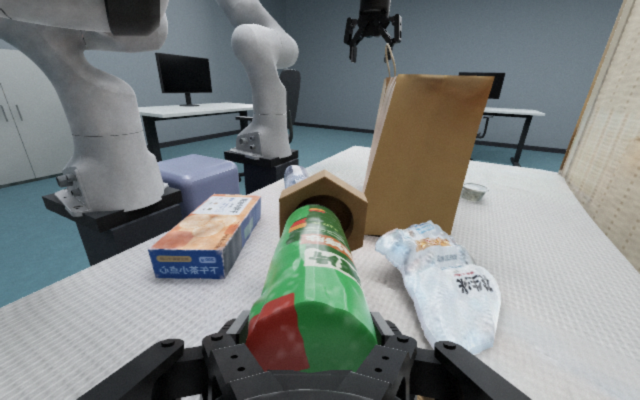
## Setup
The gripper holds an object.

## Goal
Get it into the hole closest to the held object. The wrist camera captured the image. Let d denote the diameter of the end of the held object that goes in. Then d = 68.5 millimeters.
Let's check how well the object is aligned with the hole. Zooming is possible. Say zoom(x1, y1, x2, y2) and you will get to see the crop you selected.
zoom(160, 30, 530, 400)
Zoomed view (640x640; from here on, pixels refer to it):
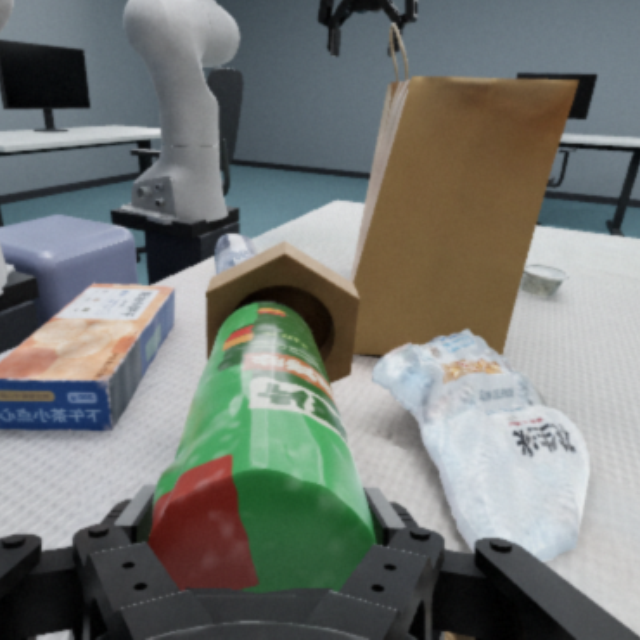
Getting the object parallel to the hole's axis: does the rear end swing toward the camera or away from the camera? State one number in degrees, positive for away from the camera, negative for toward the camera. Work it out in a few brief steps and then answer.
If it were straight, the object would be seen about 29° from end-on
It's seen about 18° from end-on
Its rear end leans 29 - 18 = 11° toward the camera, so its leading end points away from the camera
Answer: +11
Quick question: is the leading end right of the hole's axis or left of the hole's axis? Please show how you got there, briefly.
Leading end at (264, 349), hole at (280, 335)
Gap along the axis ≈ 8.0 mm
Pushed straight in, it lands at (265, 344)
Its miss has a component of 15.5 px left
Scale that way ≈ 1.45 px/mm
Offset = 15.5 / 1.45 = 10.7 mm
Answer: Left
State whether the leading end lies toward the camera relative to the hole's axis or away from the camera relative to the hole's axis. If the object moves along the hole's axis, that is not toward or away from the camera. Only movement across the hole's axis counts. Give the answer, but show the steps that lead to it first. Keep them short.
Leading end at (264, 349), hole at (280, 335)
Gap along the axis ≈ 8.0 mm
Pushed straight in, it lands at (265, 344)
Its miss has a component of 8.9 px away from the camera
Scale that way ≈ 1.28 px/mm
Offset = 8.9 / 1.28 = 7.0 mm
Answer: Away
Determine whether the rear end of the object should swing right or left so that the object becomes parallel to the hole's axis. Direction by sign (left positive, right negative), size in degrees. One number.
+1
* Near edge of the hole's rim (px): (282, 285)
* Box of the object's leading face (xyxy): [214, 300, 315, 397]
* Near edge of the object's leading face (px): (265, 300)
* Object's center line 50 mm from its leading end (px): (264, 376)
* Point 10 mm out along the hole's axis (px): (281, 342)
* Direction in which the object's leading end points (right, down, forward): [-0.02, -0.20, 0.98]
